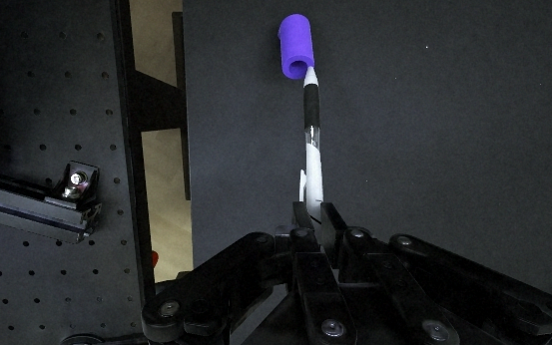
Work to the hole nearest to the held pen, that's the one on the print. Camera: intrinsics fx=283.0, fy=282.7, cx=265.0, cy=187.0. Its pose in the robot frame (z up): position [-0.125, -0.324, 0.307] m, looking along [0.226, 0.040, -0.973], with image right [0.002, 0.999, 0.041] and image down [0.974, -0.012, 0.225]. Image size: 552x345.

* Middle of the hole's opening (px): (298, 67)
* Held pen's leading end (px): (310, 67)
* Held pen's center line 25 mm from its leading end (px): (311, 95)
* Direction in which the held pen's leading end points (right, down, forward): [0.03, -0.93, 0.35]
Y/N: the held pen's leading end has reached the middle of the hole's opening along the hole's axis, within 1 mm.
Yes
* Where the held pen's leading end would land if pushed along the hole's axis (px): (310, 67)
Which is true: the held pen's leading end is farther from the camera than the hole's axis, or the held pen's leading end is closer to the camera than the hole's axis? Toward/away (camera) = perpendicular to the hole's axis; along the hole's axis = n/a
Farther
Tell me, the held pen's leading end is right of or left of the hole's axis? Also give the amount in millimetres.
8.9 mm right
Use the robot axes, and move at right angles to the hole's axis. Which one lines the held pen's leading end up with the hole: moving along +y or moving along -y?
-y
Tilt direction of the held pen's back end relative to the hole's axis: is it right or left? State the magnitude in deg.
3° left
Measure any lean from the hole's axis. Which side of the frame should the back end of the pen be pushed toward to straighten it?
Right
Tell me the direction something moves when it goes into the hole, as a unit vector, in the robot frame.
[-0.82, 0.00, -0.57]
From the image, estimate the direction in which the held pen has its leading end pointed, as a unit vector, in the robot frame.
[-0.83, 0.06, -0.55]
